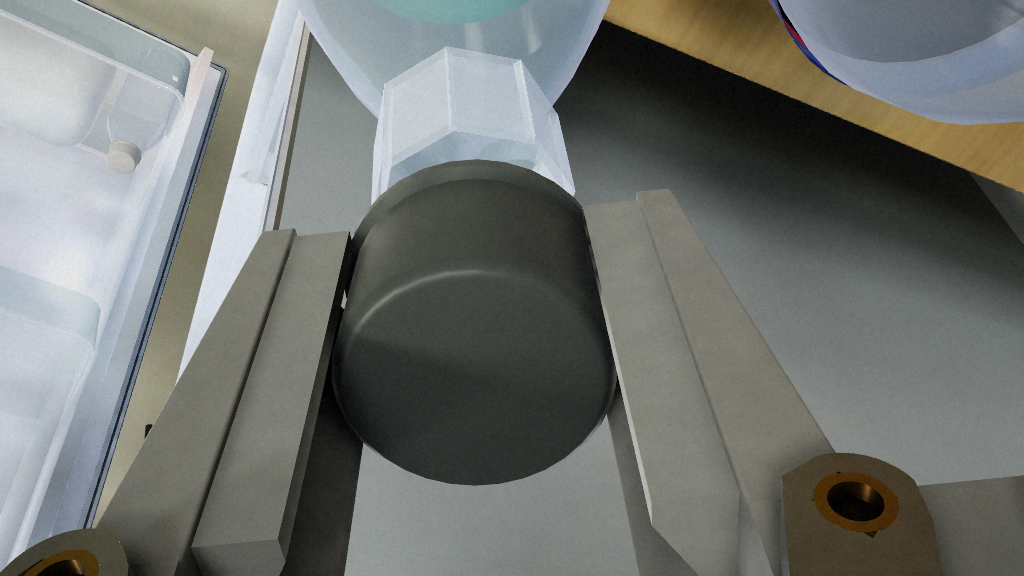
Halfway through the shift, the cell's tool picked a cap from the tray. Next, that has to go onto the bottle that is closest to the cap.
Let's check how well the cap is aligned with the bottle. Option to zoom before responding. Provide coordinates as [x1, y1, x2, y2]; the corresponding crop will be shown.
[220, 0, 740, 520]
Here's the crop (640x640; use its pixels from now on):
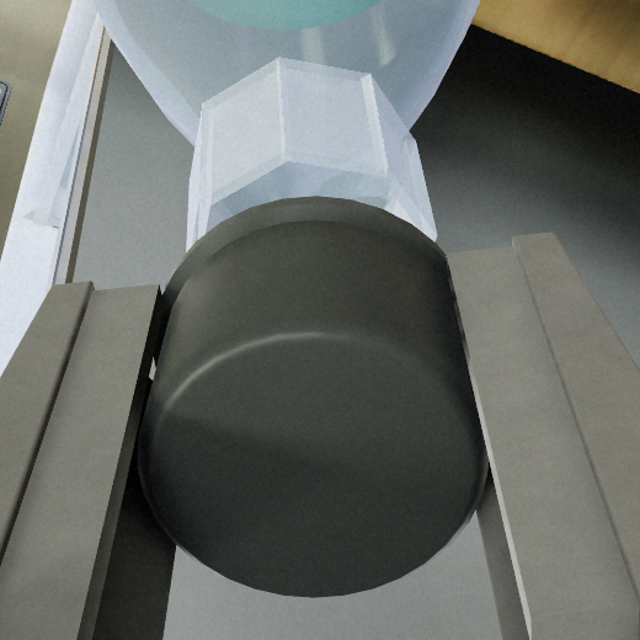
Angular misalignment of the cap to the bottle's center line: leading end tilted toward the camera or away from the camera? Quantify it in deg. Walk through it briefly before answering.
If it were straight, the cap would be seen about 42° from end-on
It's seen about 30° from end-on
Its tail end leans 42 - 30 = 12° toward the camera, so its leading end points away from the camera
So: 12 degrees away
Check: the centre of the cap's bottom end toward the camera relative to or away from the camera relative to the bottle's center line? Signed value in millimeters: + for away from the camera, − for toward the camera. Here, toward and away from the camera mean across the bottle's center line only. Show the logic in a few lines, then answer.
Leading end at x=316, y=345, bottle at x=311, y=258
Gap along the axis ≈ 11.4 mm
Pushed straight on, it lands at x=312, y=284
Its miss has a component of 26.1 px away from the camera
Scale that way ≈ 6.3 px/mm
Offset = 26.1 / 6.3 = 4.1 mm
So: 4.1
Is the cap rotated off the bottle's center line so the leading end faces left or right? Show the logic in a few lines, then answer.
Leading end at x=316, y=345
20 mm back along its center line: x=314, y=444
If it were straight, that would be at x=325, y=473
The difference has a component of 9.1 px left
At about 9.63 px/mm, that's 9.1 / 9.63 = 0.9 mm
Its tail end leans asin(0.9 / 20) = 3° that way, so its leading end points right
So: right
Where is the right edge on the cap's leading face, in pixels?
x=477, y=338
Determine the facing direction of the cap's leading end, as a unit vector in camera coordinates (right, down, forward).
[-0.02, -0.51, 0.86]
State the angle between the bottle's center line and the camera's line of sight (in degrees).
38
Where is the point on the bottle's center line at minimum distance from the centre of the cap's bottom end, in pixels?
x=315, y=319
